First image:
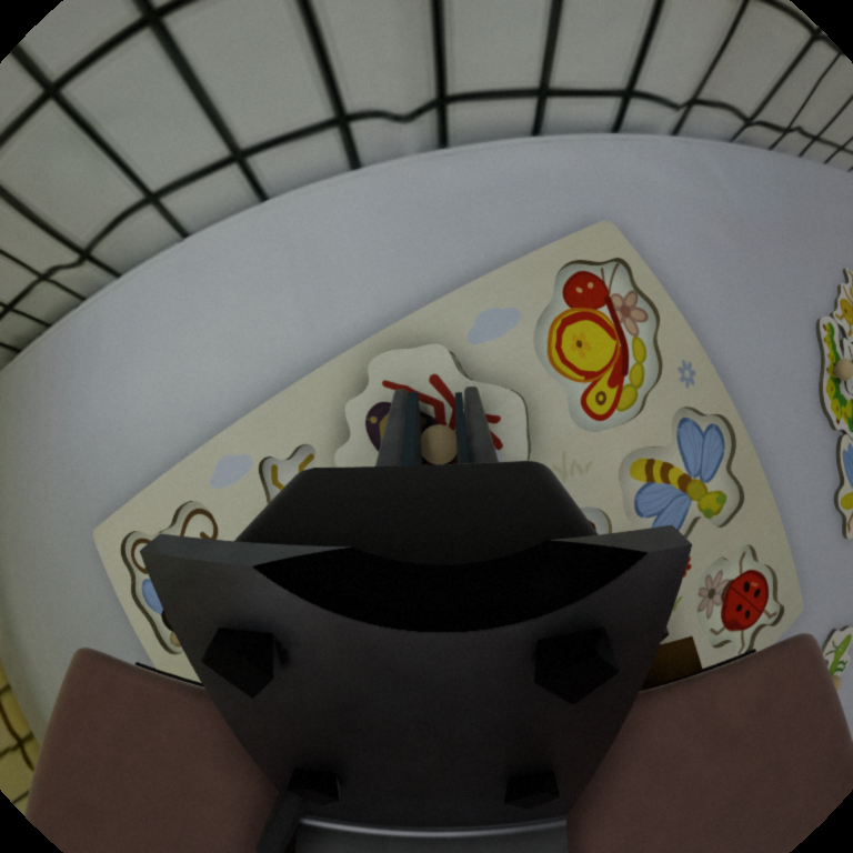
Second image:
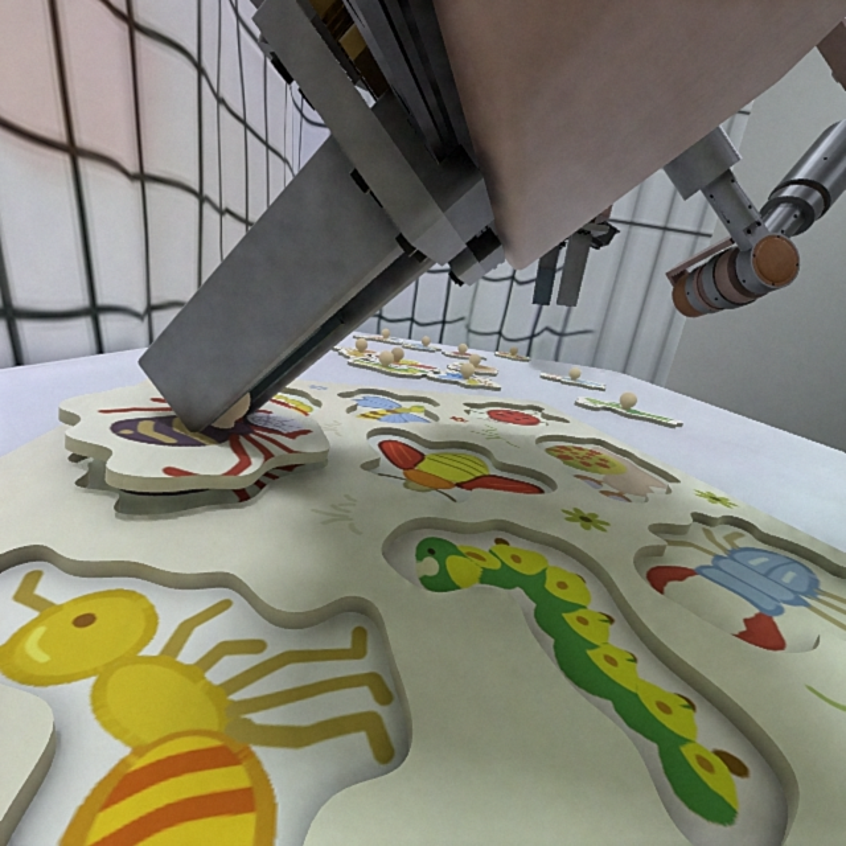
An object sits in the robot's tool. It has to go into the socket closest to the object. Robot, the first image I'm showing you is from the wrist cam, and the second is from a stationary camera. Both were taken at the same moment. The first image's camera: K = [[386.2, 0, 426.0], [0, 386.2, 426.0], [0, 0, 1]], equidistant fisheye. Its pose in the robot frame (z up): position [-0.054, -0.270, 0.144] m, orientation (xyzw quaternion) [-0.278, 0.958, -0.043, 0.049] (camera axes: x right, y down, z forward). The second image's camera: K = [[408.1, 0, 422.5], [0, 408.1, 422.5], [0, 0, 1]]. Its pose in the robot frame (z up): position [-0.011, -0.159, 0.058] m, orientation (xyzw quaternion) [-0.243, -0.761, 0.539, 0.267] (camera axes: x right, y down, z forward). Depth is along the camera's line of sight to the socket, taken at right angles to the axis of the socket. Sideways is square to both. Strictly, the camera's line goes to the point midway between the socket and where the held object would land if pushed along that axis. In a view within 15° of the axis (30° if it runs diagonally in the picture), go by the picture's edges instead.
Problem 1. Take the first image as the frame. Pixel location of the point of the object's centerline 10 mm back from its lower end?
(430, 442)

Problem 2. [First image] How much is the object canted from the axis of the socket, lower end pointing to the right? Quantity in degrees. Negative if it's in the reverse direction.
-1

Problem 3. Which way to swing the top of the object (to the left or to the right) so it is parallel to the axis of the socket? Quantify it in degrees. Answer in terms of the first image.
left, 1°

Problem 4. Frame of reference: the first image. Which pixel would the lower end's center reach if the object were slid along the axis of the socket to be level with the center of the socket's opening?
(432, 441)

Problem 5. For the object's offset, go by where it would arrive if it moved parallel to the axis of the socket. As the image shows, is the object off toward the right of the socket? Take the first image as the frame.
No

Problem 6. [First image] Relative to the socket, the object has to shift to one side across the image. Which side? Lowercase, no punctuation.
right

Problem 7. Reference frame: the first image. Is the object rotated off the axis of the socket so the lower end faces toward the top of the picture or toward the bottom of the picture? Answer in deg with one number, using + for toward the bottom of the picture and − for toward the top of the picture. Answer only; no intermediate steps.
-8

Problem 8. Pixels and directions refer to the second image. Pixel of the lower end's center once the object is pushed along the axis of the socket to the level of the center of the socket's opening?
(211, 461)

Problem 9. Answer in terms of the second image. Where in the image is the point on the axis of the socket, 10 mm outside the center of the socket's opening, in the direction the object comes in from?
(213, 423)

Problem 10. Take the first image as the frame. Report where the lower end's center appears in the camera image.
(431, 440)

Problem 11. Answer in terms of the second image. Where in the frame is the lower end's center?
(211, 436)

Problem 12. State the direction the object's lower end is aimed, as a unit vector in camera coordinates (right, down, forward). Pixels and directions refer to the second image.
[-0.28, 0.92, 0.28]

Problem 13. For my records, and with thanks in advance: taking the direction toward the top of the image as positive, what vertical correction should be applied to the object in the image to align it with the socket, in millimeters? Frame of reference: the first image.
+1.9 mm

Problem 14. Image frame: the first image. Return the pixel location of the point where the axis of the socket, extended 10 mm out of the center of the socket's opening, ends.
(440, 433)

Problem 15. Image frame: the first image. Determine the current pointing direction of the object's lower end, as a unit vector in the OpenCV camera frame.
[0.04, -0.03, 1.00]

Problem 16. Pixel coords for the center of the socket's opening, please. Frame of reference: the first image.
(441, 436)

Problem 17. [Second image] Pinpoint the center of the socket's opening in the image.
(213, 456)

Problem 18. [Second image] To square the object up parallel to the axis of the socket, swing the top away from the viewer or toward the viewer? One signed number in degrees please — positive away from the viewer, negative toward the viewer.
4

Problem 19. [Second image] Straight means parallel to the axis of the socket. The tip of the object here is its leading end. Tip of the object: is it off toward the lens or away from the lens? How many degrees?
Away from the lens, 4°
